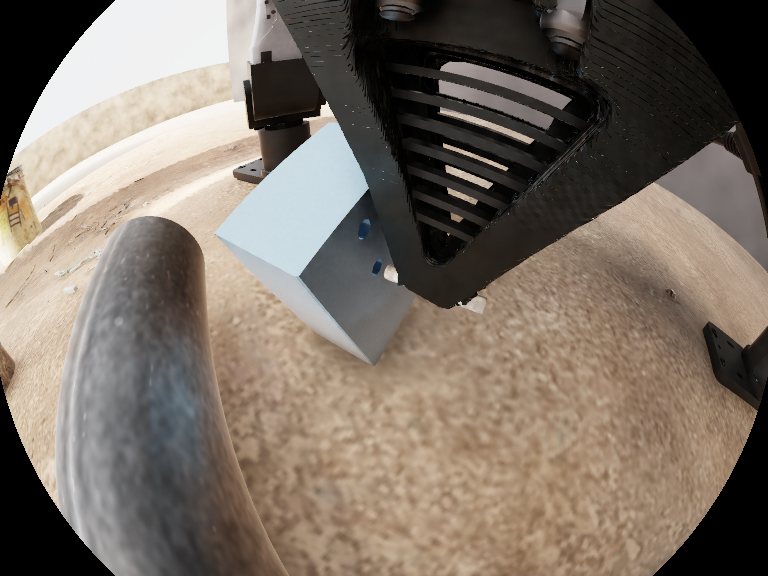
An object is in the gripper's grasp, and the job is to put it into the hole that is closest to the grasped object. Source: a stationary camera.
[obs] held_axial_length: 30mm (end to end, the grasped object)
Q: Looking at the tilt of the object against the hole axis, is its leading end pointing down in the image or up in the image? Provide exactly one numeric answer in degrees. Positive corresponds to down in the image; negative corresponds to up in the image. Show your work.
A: Leading end at (387, 271)
20 mm back along its center line: (451, 293)
If it were straight, that would be at (450, 297)
The difference has a component of 3.6 px up in the image
At about 3.69 px/mm, that's 3.6 / 3.69 = 1.0 mm
Its rear end leans asin(1.0 / 20) = 3° that way, so its leading end points down in the image
Final answer: 3

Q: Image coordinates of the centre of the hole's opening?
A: (377, 267)

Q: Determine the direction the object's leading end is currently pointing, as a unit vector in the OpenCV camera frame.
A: [-0.86, -0.32, 0.39]

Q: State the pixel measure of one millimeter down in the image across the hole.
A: 3.4

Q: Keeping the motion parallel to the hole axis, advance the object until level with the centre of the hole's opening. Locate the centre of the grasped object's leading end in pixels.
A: (377, 267)
